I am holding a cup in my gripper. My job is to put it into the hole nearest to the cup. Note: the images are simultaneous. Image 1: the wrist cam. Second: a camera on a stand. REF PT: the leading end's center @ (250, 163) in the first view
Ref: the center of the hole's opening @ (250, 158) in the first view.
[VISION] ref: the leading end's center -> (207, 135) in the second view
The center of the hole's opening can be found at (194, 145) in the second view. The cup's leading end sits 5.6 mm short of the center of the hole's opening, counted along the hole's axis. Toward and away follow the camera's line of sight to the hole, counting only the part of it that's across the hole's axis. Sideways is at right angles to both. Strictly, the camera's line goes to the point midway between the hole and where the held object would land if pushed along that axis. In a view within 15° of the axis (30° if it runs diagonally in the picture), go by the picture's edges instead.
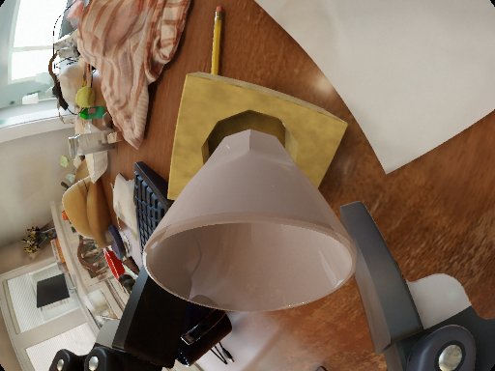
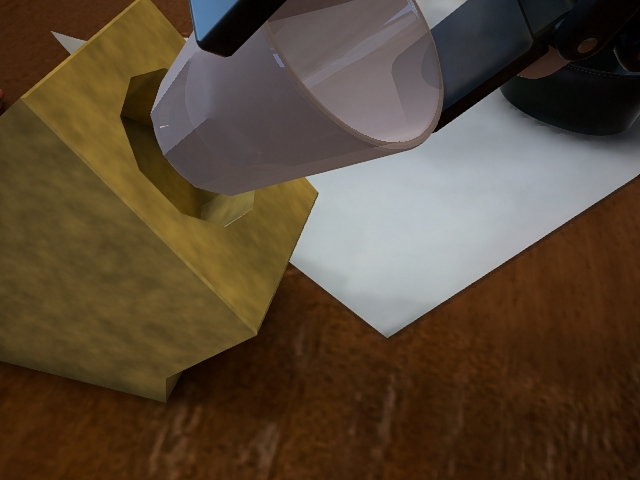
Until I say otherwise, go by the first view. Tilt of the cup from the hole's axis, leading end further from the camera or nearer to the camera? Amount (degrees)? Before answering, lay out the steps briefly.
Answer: If it were straight, the cup would be seen about 27° from end-on
It's seen about 35° from end-on
Its tail end leans 35 - 27 = 8° further from the camera, so its leading end points nearer to the camera
So: 8° nearer
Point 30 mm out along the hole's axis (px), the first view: (257, 194)
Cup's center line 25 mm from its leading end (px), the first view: (250, 202)
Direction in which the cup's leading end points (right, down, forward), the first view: [0.01, -0.65, 0.76]
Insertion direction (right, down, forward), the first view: [-0.07, -0.53, 0.84]
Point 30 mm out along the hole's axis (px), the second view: (272, 90)
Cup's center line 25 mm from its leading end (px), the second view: (265, 92)
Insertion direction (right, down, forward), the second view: [-0.74, 0.40, 0.54]
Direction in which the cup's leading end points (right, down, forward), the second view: [-0.67, 0.32, 0.67]
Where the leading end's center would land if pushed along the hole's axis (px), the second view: (193, 144)
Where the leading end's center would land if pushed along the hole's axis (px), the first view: (249, 158)
